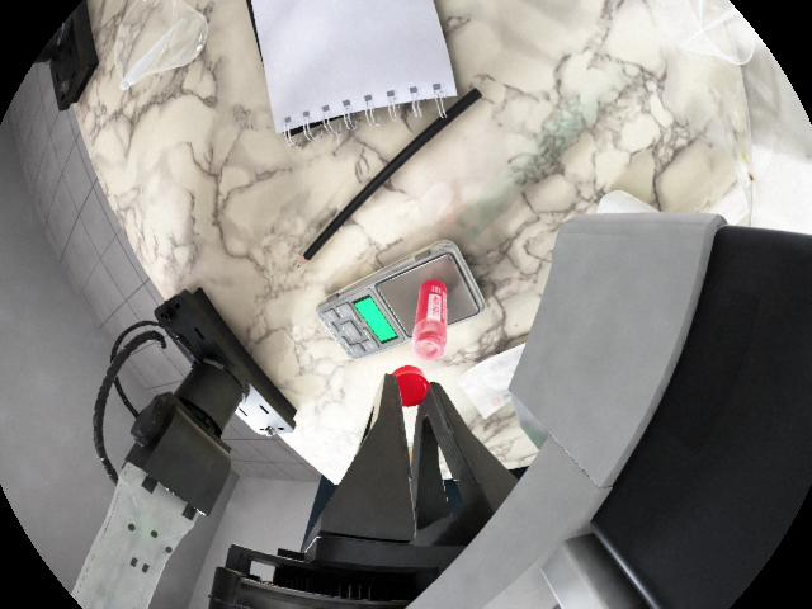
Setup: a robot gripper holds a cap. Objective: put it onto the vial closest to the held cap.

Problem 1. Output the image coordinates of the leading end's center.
[407, 379]
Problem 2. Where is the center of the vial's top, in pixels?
[428, 350]
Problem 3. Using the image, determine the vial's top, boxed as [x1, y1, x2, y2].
[413, 338, 444, 361]
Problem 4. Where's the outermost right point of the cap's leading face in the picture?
[424, 380]
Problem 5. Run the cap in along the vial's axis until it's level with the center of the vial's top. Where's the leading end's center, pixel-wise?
[412, 346]
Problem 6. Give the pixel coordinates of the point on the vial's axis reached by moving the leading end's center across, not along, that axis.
[426, 384]
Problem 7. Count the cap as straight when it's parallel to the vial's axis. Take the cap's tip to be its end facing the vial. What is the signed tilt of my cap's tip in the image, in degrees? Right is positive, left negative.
-10.5°
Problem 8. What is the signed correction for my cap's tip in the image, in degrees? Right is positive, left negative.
10.5°
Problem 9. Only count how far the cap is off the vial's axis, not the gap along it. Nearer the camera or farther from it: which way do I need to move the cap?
Farther from it.
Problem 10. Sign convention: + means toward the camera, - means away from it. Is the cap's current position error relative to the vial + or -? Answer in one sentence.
The error is +.
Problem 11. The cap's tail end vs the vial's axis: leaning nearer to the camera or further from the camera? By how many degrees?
13.8° nearer
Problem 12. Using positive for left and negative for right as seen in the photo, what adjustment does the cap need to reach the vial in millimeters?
-8.7 mm
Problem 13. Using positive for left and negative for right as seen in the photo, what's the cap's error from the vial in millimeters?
+8.7 mm
